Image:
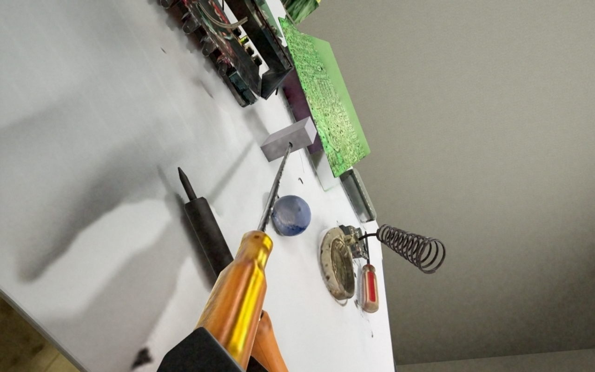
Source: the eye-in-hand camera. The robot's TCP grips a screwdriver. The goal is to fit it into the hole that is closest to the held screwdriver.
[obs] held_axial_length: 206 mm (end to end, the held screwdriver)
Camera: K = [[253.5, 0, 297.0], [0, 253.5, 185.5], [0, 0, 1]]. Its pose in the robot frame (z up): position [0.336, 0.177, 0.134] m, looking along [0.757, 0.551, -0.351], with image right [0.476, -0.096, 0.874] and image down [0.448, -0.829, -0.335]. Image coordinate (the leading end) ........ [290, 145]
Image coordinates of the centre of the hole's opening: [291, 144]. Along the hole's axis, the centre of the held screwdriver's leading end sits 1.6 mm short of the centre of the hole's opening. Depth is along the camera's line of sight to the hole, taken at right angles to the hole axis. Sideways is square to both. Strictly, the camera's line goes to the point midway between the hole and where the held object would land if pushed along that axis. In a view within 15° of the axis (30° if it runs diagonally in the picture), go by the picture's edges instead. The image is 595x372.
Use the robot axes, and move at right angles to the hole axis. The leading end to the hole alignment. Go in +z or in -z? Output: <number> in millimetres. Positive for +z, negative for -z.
0.4
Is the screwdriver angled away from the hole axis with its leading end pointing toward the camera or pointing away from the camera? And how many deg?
toward, 2 deg
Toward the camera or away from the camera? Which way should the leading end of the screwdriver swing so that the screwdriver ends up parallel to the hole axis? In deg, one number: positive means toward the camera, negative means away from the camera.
-2
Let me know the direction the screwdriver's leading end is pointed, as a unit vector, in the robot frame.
[0.45, 0.89, 0.00]
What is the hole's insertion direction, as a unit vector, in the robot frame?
[0.51, 0.86, 0.00]
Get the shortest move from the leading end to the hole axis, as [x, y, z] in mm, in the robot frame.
[-0.3, 0.2, 0.4]
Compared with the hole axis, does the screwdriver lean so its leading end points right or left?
left
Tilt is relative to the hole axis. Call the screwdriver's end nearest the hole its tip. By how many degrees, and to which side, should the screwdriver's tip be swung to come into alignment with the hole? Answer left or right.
3 degrees, right
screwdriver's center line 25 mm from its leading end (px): [286, 157]
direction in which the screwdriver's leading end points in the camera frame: [0.13, -0.54, 0.83]
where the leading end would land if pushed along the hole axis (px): [290, 145]
